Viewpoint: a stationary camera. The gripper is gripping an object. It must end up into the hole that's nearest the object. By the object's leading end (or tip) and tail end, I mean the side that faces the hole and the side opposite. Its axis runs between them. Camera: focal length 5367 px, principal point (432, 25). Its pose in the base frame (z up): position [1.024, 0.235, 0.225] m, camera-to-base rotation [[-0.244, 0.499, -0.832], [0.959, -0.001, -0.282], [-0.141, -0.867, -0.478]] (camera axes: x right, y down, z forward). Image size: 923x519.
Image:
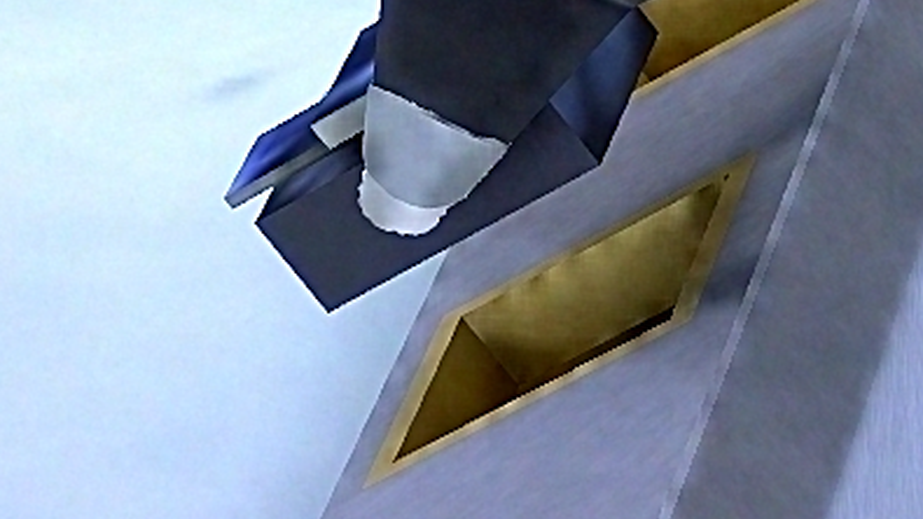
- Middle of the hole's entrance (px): (561, 317)
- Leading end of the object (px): (494, 172)
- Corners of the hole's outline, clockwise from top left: (461, 316), (729, 173), (669, 319), (392, 462)
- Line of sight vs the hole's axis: 71°
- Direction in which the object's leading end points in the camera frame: [0.60, 0.75, 0.26]
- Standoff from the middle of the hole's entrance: 14 mm
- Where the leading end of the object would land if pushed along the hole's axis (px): (604, 307)
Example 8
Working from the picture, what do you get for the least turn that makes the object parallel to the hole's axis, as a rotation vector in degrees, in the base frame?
[0, 0, 0]
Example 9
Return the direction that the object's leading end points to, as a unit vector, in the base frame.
[0.01, 0.50, -0.86]
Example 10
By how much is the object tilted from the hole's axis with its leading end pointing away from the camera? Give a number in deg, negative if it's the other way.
0
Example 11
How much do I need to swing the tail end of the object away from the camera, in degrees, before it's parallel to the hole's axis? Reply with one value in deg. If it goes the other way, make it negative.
0
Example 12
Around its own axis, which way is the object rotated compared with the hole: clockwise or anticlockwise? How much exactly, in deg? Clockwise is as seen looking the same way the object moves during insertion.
Anticlockwise, 1°
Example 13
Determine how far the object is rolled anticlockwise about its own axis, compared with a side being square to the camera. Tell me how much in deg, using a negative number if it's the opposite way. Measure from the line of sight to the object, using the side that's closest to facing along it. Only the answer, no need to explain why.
-31
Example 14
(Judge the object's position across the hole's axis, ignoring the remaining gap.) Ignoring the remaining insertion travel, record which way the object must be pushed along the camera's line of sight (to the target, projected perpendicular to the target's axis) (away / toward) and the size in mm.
Away, 4 mm
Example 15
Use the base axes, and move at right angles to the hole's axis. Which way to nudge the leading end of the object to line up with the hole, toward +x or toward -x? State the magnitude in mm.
-x, 2 mm
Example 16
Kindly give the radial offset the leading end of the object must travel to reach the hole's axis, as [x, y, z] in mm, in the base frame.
[-2.1, -4.1, -2.4]
